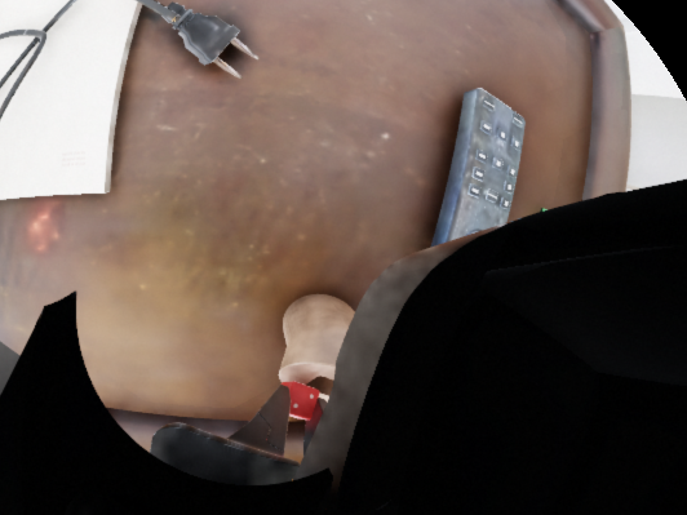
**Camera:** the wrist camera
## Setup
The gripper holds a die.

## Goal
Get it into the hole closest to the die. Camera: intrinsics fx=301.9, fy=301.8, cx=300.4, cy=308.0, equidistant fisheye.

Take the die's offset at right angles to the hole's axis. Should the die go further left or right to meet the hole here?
right
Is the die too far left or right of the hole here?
left
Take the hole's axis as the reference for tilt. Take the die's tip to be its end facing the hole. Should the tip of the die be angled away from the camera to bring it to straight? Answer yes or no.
yes
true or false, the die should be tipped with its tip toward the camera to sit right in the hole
false
